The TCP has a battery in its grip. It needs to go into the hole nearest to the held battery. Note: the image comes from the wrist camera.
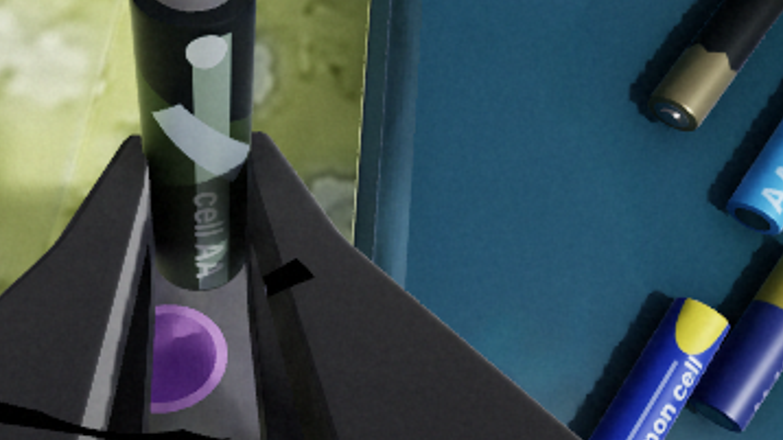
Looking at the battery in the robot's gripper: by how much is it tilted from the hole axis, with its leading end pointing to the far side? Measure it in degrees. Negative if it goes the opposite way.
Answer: 4
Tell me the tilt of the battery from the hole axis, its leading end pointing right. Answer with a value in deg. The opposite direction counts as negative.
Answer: -1
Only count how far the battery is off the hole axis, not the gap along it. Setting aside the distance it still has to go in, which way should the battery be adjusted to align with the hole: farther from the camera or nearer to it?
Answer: Nearer
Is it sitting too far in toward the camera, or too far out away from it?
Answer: Too far out away from it
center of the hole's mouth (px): (164, 356)
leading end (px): (200, 259)
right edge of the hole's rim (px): (216, 349)
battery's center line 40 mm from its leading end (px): (194, 56)
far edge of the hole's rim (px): (160, 313)
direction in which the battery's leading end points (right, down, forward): [-0.04, 0.66, 0.75]
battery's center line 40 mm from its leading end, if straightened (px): (183, 41)
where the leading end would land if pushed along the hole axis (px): (204, 323)
